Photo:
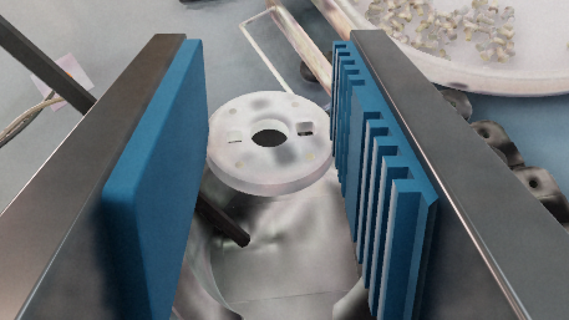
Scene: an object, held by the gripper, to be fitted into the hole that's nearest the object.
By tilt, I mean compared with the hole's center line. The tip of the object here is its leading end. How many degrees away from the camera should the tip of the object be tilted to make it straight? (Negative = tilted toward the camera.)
13.9°

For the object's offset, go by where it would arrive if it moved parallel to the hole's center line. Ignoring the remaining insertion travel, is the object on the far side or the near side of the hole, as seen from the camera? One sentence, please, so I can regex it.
It is on the far side.

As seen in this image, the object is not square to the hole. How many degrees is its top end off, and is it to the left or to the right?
9.3 degrees, to the right

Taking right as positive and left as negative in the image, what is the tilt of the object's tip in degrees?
-9.3°
